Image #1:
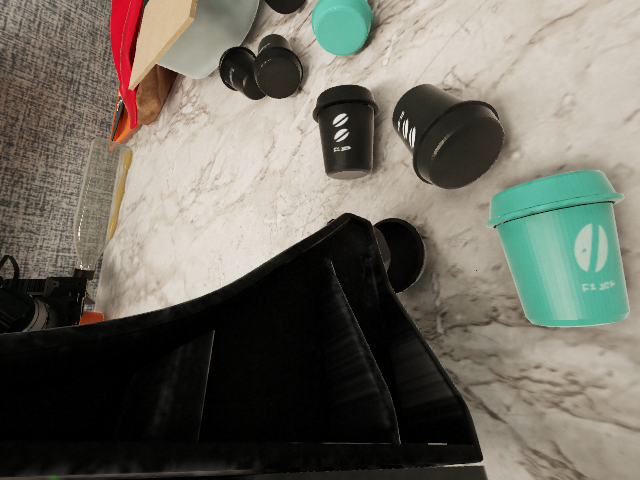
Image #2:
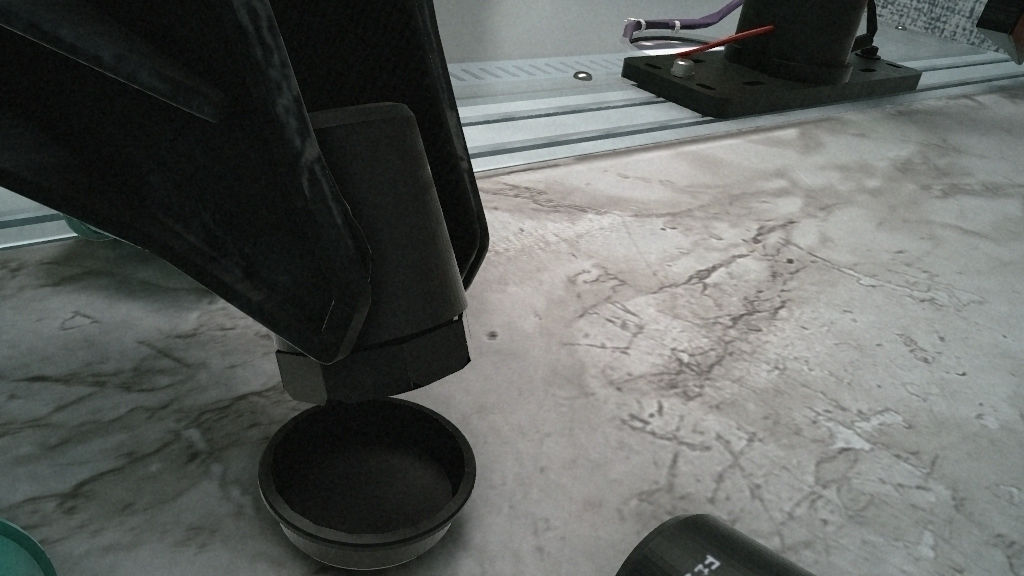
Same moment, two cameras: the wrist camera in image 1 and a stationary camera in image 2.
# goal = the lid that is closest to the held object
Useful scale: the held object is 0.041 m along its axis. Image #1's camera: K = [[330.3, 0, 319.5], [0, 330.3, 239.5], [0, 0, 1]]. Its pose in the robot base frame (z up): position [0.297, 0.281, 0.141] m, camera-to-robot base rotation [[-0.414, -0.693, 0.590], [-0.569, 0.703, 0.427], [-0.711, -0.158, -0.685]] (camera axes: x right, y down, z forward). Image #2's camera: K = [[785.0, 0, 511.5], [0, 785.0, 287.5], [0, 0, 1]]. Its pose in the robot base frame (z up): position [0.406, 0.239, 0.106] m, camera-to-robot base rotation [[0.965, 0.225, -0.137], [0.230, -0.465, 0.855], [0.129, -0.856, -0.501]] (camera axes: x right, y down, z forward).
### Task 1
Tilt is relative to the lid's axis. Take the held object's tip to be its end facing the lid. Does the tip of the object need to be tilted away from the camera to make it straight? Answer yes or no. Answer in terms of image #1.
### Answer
no
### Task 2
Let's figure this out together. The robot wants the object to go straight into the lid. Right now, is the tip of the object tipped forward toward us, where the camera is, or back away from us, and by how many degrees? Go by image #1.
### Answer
Back away from us, 9 degrees.
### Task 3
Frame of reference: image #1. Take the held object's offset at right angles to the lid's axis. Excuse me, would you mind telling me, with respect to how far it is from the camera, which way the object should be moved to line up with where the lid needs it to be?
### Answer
Nearer the camera
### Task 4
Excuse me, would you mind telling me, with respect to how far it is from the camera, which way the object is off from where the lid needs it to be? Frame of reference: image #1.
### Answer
Too far from the camera
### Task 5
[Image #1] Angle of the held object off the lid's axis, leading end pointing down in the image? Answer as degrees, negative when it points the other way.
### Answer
-24
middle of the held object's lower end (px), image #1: (360, 252)
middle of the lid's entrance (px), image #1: (387, 255)
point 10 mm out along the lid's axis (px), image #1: (374, 252)
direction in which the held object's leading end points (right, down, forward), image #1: [0.63, -0.28, 0.72]
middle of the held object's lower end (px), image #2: (384, 370)
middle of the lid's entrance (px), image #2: (370, 460)
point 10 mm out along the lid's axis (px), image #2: (372, 415)
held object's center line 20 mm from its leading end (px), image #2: (357, 249)
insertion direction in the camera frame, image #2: [-0.13, 0.86, 0.50]
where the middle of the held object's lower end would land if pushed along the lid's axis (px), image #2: (379, 454)
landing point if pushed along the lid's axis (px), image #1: (383, 257)
